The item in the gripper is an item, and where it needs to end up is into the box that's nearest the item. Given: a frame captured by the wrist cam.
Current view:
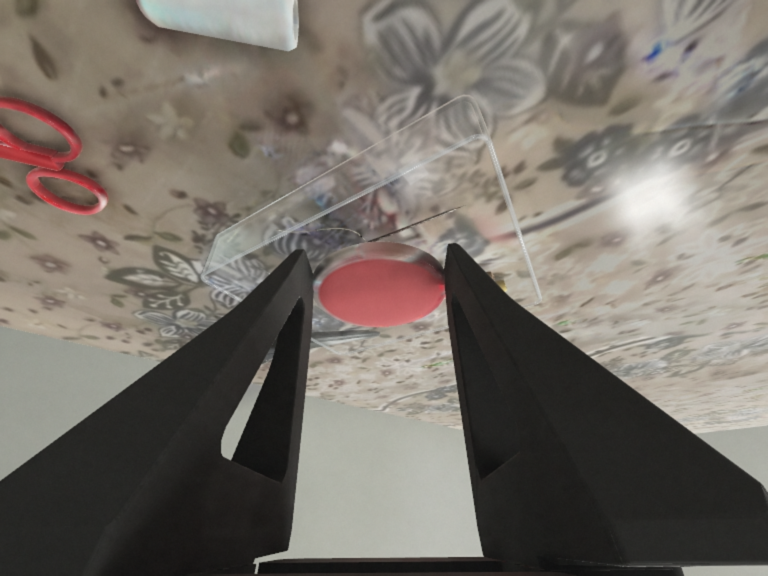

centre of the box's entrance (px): (382, 290)
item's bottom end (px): (379, 284)
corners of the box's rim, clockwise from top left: (199, 277), (484, 133), (540, 302), (341, 355)
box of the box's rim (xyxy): [199, 133, 540, 355]
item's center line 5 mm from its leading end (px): (379, 296)
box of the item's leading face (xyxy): [312, 239, 445, 316]
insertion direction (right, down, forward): [-0.02, -0.82, 0.57]
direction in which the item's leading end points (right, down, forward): [-0.03, -0.83, 0.56]
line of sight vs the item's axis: 55°
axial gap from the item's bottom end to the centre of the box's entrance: 2 mm
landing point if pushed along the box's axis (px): (379, 279)
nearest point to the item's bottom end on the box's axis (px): (383, 295)
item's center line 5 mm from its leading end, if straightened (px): (379, 296)

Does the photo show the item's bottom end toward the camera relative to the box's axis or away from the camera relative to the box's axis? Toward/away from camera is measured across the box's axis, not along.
toward

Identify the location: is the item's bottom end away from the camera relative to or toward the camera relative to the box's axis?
toward

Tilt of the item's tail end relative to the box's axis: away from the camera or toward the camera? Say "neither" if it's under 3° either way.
neither
